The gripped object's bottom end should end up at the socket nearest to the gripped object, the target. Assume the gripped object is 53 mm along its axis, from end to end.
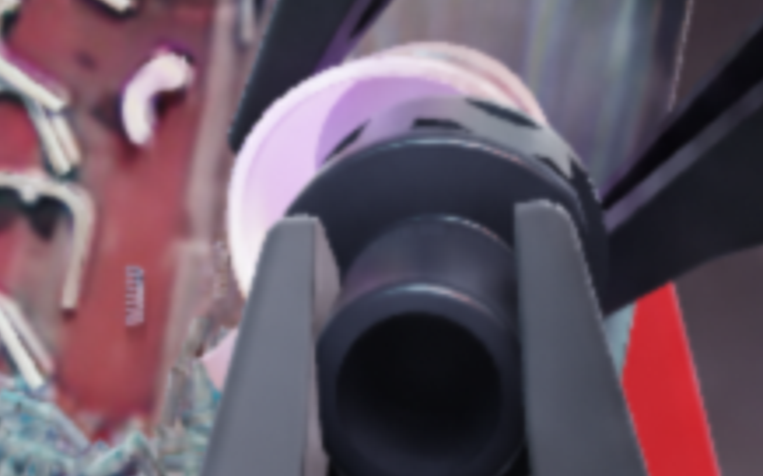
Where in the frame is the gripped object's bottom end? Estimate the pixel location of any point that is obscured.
(452, 244)
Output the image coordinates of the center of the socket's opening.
(391, 225)
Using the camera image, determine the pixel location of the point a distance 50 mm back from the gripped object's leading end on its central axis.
(421, 384)
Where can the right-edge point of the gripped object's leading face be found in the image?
(607, 246)
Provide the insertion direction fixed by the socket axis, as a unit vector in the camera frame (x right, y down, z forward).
[0.11, 0.03, 0.99]
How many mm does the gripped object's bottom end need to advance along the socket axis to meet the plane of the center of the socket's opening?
Hard to tell from nearly end-on: roughly 0 to 10 mm. A look from the side would settle it.
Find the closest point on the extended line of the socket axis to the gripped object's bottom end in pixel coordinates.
(388, 230)
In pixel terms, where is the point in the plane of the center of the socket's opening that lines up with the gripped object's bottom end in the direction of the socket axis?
(454, 239)
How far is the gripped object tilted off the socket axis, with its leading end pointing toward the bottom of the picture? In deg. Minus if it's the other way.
-3
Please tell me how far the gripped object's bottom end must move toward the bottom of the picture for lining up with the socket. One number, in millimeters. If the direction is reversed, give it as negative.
-1
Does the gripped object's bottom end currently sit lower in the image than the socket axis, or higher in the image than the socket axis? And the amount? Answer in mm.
Lower, 1 mm
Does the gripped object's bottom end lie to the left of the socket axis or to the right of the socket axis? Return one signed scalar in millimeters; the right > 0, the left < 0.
6
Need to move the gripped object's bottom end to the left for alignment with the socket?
Yes
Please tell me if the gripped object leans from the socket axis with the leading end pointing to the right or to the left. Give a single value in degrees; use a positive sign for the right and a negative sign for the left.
0
